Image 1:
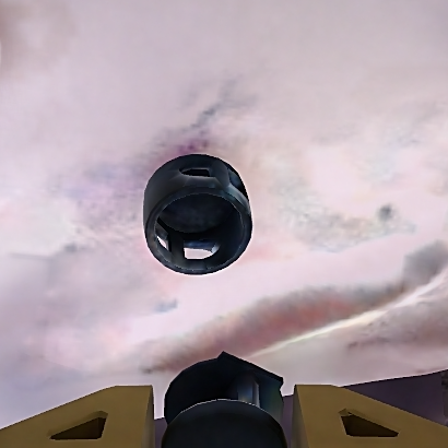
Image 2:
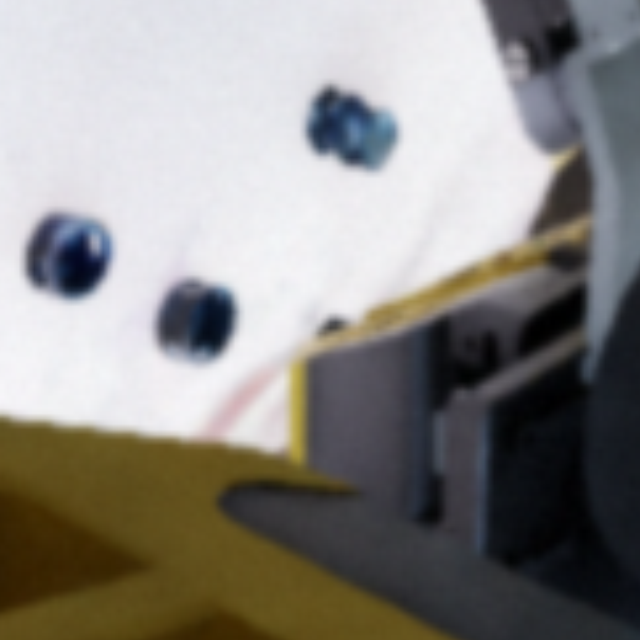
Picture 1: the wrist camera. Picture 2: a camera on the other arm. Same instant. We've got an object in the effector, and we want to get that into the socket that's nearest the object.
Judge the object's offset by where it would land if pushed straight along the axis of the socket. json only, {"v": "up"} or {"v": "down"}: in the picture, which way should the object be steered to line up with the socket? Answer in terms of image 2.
{"v": "down"}

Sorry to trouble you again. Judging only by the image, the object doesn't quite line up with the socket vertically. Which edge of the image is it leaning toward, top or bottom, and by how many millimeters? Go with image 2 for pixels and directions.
Top, 1 mm

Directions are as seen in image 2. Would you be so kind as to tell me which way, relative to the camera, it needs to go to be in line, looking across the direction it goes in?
Away from the camera

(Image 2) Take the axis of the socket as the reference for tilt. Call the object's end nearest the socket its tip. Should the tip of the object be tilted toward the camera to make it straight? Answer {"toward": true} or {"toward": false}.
{"toward": true}
